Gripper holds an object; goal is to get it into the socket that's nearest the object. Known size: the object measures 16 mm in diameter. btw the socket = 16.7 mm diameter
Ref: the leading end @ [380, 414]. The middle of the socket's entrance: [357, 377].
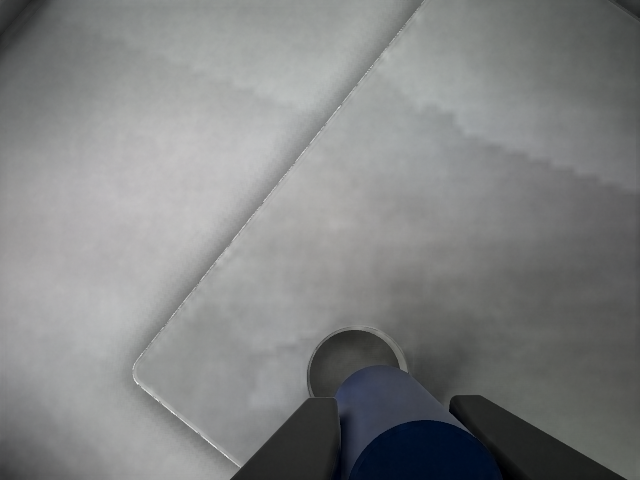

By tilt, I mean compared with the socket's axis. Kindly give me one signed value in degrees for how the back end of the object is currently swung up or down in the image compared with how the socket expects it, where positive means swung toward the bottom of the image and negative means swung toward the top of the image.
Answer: +6°
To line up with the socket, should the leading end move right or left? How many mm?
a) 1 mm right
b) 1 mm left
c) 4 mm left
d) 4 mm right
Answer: c
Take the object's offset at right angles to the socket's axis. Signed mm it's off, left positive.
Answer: -4 mm
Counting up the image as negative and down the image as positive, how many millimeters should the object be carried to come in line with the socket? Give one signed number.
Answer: -6 mm
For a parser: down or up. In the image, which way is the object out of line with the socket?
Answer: down
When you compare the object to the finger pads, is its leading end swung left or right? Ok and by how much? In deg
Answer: 0°
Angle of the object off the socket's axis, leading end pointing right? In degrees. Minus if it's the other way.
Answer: -1
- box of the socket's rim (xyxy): [307, 326, 408, 428]
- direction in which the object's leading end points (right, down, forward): [-0.01, 0.05, 1.00]
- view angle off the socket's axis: 2°
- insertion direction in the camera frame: [0.01, 0.15, 0.99]
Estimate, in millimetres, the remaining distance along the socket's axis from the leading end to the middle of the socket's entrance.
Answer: Unclear from nearly end-on: probably 0 to 5 mm. A side view would settle it.
